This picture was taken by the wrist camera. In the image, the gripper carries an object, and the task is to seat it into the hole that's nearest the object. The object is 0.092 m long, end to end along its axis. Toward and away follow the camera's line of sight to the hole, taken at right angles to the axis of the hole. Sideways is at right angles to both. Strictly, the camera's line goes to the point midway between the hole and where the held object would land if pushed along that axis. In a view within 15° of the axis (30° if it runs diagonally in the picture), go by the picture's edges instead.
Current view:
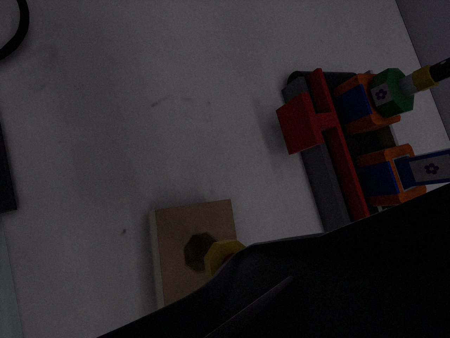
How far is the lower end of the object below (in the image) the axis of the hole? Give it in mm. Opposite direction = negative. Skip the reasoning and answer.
0
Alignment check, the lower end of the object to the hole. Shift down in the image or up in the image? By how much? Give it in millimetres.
0 mm
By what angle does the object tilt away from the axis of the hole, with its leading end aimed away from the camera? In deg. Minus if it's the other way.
7.3
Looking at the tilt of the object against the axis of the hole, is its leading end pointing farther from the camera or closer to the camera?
farther
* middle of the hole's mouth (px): [202, 252]
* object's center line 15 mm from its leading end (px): [223, 261]
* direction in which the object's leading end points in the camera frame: [-0.31, 0.25, 0.92]
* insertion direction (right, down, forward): [-0.42, 0.21, 0.88]
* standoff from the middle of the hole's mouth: 24 mm
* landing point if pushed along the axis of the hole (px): [201, 252]
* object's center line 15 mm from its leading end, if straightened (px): [226, 262]
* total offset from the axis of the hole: 0 mm
